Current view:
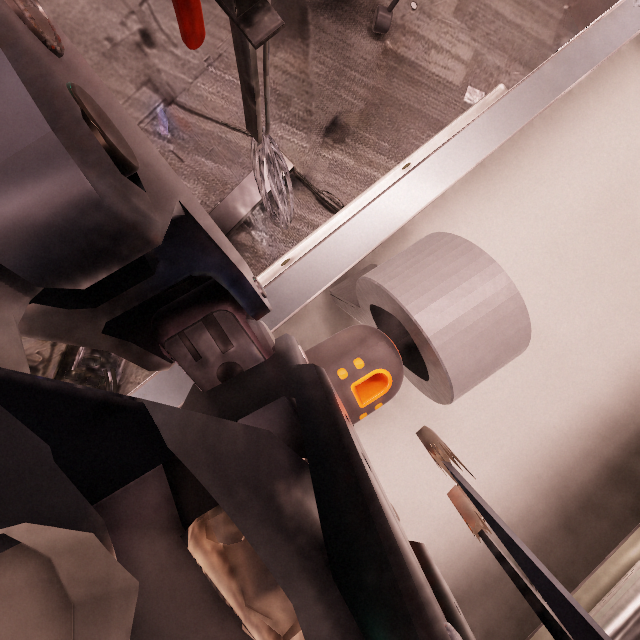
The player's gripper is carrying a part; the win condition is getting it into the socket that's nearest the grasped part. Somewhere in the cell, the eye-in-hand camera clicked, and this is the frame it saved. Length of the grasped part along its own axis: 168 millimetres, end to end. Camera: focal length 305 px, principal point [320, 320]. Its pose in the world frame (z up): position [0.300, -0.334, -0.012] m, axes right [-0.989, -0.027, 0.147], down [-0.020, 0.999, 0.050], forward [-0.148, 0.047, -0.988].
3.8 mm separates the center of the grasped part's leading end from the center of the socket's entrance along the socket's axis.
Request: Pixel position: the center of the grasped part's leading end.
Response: [392, 346]
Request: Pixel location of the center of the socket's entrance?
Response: [397, 341]
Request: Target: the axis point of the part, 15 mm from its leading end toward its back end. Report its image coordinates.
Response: [360, 366]
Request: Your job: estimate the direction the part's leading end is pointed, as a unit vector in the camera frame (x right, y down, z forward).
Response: [0.85, -0.49, 0.21]
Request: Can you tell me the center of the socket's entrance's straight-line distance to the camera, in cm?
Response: 12.7 cm
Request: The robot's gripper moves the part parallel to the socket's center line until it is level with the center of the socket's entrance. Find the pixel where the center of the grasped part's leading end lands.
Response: [400, 341]
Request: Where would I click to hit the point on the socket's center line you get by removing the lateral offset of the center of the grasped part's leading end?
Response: [389, 346]
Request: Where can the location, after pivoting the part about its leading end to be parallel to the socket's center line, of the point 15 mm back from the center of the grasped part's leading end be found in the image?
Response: [360, 368]
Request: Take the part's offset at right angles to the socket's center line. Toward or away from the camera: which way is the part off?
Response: Toward the camera
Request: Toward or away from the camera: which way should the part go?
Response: Away from the camera
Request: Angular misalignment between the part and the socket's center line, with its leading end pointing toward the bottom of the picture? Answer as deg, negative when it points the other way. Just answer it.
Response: +1
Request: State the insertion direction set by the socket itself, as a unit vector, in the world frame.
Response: [-0.83, -0.55, 0.00]
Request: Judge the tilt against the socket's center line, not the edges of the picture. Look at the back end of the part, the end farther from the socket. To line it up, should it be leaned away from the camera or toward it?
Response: Away
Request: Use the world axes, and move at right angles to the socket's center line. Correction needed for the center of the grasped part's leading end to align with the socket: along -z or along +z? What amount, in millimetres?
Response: 3 mm -z
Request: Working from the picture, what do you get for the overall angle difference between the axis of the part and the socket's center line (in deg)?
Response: 7
